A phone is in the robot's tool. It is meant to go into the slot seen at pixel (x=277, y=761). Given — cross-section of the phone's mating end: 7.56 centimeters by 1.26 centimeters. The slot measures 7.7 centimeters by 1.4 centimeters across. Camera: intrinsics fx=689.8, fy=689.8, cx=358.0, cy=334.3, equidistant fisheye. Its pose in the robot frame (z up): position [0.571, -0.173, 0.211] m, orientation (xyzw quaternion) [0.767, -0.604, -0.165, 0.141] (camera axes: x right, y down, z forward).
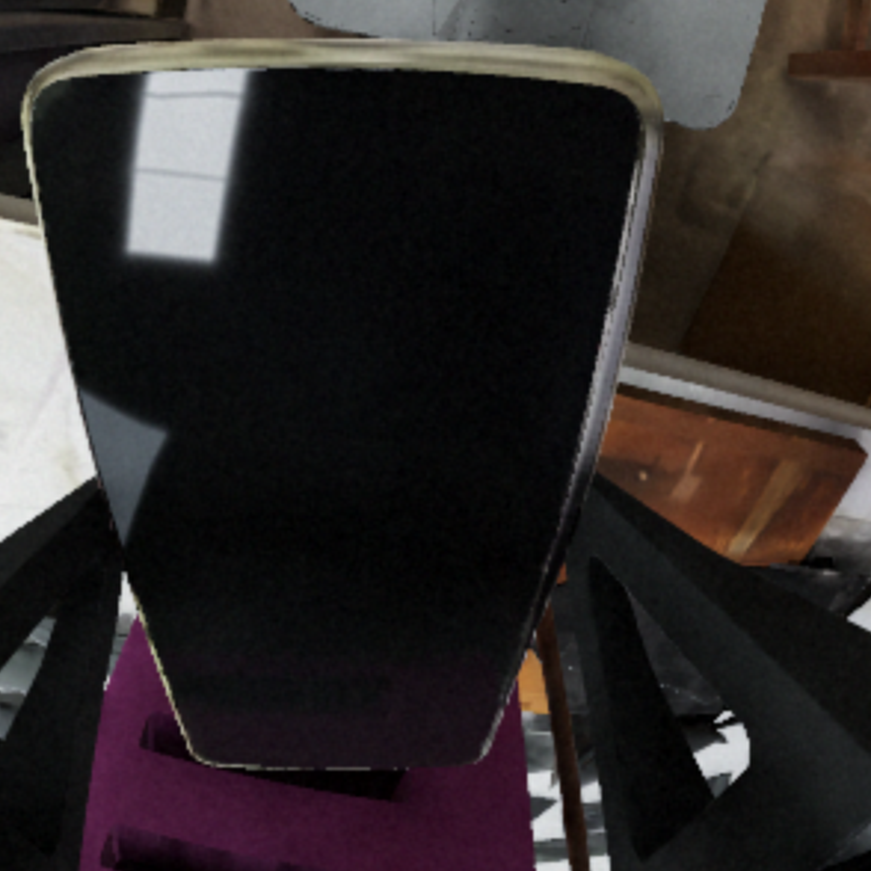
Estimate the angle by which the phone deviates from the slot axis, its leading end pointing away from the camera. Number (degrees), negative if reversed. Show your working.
Leading end at (340, 752)
50 mm back along its center line: (340, 654)
If it were straight, that would be at (387, 640)
The difference has a component of 23.5 px closer to the camera
At about 3.58 px/mm, that's 23.5 / 3.58 = 6.6 mm
Its rear end leans asin(6.6 / 50) = 8° that way, so its leading end points farther from the camera
Final answer: 8
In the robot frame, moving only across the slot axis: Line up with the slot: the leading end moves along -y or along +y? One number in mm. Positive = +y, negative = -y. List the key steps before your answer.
Move right ≈ -15.0 mm, along [0.00, -0.99, 0.16]
Move farther from the camera ≈ 0.4 mm, along [0.00, -0.16, -0.99]
y: -15.0 × -0.99 + 0.4 × -0.16 = 14.8 mm
Final answer: 14.8
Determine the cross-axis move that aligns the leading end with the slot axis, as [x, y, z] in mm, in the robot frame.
[0.0, 14.7, -2.8]
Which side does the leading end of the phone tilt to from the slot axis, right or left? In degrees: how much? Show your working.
Leading end at (340, 752)
50 mm back along its center line: (340, 654)
If it were straight, that would be at (387, 640)
The difference has a component of 40.1 px left
At about 4.81 px/mm, that's 40.1 / 4.81 = 8.3 mm
Its rear end leans asin(8.3 / 50) = 10° that way, so its leading end points right
Final answer: 10° right
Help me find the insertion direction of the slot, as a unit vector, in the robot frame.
[-1.00, 0.00, 0.00]
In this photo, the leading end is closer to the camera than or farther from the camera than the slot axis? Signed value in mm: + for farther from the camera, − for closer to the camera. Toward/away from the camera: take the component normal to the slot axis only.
-0.4
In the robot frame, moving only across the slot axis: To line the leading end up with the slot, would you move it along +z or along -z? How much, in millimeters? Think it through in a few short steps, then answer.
Move right ≈ -15.0 mm, along [0.00, -0.99, 0.16]
Move farther from the camera ≈ 0.4 mm, along [0.00, -0.16, -0.99]
z: -15.0 × 0.16 + 0.4 × -0.99 = -2.8 mm
Final answer: 2.8 mm -z
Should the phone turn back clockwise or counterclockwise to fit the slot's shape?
clockwise
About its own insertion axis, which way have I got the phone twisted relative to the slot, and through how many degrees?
Counterclockwise, through 6 degrees.
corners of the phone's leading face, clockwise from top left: (208, 728), (472, 728), (477, 767), (203, 767)
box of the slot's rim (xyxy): [137, 708, 412, 804]
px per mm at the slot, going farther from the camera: 3.0
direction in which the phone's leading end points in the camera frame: [-0.02, 0.86, 0.51]
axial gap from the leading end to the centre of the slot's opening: 16.7 mm
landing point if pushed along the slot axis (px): (328, 779)
